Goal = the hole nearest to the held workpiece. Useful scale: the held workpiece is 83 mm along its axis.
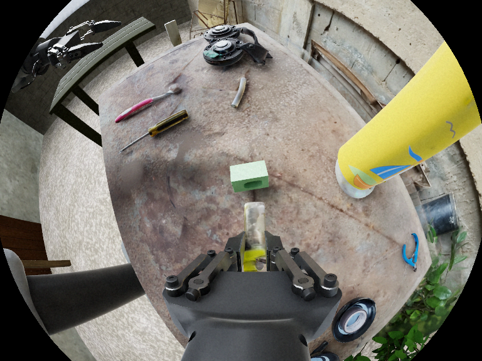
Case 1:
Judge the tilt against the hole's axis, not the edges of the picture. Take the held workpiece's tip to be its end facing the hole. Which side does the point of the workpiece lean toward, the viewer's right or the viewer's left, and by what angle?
The viewer's right, 5.6°

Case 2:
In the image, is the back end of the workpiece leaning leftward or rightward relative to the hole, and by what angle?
Leftward, 5.6°

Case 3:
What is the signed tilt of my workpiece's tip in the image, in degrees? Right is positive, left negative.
5.6°

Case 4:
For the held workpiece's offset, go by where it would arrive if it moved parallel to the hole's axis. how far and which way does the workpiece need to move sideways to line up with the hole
3 mm right

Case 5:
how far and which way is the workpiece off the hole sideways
3 mm left

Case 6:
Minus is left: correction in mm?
3 mm

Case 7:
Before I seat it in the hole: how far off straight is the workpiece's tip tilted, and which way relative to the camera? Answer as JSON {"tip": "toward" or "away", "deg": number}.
{"tip": "away", "deg": 4.8}
